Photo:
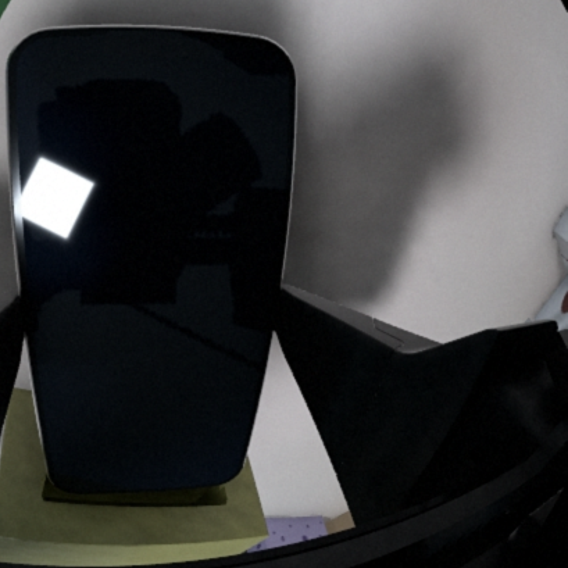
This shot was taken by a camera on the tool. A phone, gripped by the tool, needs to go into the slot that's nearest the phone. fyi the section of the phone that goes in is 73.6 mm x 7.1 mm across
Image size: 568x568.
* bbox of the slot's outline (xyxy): [40, 471, 228, 504]

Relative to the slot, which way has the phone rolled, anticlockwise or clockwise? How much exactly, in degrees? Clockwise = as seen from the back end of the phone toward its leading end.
clockwise, 3°
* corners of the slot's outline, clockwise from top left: (41, 471), (222, 479), (228, 504), (40, 500)
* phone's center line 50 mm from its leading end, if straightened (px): (197, 417)
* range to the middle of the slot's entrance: 16.6 cm
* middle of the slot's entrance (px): (139, 492)

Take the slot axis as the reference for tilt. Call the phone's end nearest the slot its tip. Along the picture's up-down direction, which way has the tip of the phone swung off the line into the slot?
Downward

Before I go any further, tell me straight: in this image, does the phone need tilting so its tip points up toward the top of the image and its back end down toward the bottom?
Yes
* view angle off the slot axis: 29°
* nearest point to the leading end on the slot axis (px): (146, 483)

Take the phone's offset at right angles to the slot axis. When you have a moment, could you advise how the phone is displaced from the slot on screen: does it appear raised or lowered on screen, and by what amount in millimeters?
Lowered, 1.8 mm

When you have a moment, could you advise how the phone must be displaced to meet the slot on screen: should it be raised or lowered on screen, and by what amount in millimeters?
Raised, 1.8 mm

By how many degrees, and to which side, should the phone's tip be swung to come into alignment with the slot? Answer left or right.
14 degrees, left

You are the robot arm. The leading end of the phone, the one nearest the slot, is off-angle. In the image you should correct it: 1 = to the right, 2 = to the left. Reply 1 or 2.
2
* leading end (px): (146, 487)
